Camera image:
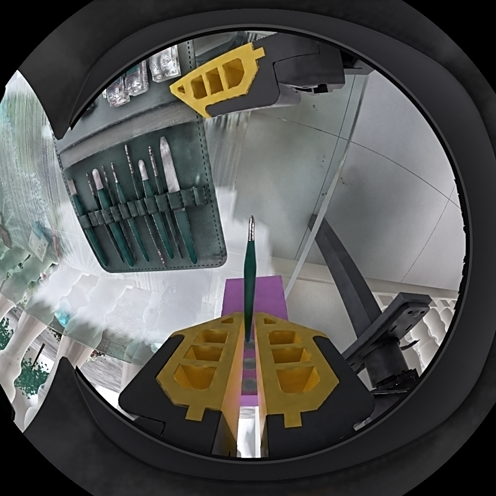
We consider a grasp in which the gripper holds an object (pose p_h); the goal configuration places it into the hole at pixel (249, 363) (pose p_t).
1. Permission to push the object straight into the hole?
No. Tilt the object's rear end 7.9° left and 2.4° toward the camera, pivoting on its leading end. Move the object 6 mm toward the camera. Then slide it straight in.
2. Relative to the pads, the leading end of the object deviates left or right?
Left
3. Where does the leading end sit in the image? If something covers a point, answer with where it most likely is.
(247, 342)
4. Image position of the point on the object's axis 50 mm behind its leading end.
(250, 272)
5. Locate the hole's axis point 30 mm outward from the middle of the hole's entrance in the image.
(243, 340)
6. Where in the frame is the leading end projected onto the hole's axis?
(247, 352)
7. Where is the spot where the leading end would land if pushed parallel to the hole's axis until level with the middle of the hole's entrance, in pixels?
(250, 354)
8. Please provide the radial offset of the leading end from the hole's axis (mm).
7 mm
